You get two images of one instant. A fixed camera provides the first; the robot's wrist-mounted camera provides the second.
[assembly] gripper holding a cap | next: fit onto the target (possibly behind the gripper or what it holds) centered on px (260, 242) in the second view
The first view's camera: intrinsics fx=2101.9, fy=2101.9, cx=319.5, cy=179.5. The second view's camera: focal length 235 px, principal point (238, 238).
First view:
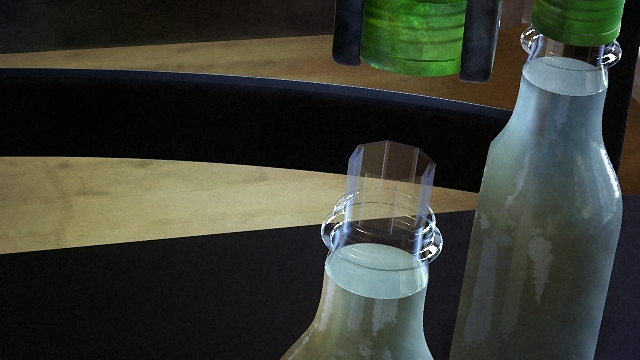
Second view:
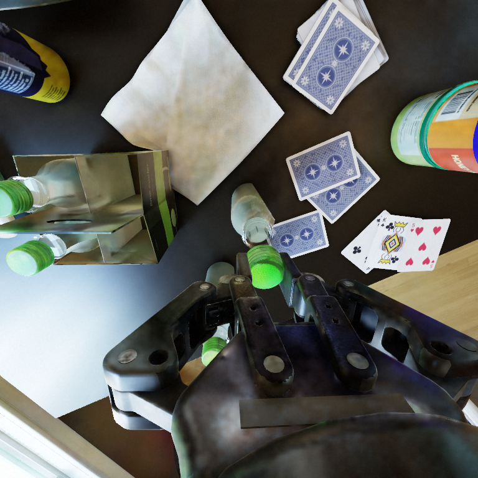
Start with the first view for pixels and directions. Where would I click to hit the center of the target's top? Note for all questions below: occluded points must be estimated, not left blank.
(392, 161)
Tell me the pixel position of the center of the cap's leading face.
(412, 59)
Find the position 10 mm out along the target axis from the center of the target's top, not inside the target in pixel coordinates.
(397, 123)
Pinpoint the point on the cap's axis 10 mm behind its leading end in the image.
(416, 17)
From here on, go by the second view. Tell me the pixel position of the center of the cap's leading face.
(262, 259)
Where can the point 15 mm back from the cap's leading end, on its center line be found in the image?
(265, 272)
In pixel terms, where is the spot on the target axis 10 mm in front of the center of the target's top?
(261, 247)
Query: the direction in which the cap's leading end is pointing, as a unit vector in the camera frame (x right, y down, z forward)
[-0.06, -0.51, 0.86]
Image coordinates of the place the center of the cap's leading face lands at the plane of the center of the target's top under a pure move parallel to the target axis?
(258, 245)
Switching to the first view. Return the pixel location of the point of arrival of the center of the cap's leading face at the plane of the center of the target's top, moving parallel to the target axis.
(397, 158)
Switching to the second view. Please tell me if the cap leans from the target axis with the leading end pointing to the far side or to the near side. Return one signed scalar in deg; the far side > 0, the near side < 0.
-9
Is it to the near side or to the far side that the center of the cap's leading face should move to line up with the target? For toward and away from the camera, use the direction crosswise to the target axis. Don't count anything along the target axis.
Near side
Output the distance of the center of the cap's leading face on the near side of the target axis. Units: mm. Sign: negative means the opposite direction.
-1.6
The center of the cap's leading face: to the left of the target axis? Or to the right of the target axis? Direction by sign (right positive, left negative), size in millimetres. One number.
-1.6
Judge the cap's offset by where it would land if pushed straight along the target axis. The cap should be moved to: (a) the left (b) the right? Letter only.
b
